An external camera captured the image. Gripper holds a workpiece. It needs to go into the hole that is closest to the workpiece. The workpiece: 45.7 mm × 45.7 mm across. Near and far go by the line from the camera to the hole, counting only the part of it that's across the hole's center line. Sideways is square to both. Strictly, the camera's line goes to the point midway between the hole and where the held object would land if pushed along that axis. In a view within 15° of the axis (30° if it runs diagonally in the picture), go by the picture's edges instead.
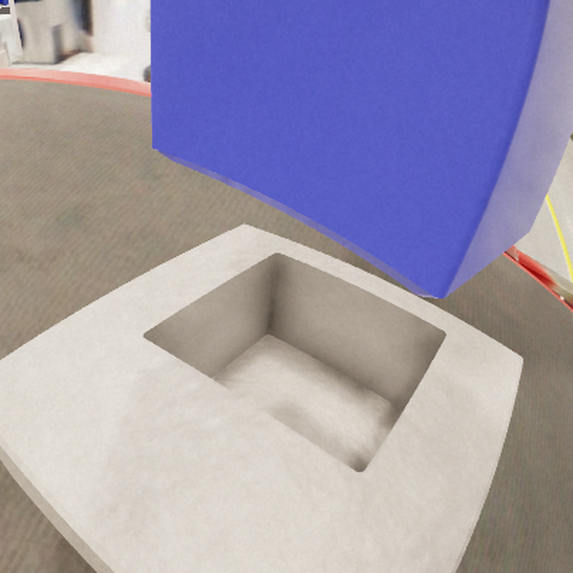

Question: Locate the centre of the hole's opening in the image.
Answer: (310, 329)
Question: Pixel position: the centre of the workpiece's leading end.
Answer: (362, 186)
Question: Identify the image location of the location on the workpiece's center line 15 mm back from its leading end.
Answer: (384, 95)
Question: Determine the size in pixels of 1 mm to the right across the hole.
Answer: 5.0
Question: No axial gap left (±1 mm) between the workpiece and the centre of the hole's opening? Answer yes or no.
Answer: no
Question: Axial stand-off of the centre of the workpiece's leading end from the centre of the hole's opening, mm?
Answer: 31.4 mm
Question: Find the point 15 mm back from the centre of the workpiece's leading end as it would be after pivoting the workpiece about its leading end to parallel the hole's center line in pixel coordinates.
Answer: (376, 92)
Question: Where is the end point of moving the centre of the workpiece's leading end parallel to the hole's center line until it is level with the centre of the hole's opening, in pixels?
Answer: (329, 341)
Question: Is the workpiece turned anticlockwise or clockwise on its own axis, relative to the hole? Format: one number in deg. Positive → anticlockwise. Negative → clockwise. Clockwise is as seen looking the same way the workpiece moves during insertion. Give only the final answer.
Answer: -10
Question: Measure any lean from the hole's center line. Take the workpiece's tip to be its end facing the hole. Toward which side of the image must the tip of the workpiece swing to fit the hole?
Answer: Right
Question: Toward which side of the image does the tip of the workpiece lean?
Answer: Left
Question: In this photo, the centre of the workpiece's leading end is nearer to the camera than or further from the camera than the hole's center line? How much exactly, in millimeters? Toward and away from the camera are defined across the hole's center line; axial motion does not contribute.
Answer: nearer, 2.3 mm
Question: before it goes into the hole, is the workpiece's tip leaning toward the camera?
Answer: no
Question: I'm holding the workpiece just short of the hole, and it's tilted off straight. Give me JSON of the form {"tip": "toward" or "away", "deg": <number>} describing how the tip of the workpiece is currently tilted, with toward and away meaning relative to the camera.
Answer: {"tip": "away", "deg": 2}
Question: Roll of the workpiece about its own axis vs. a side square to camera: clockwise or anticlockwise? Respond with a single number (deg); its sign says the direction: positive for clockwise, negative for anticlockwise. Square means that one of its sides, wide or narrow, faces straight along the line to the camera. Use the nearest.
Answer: 28
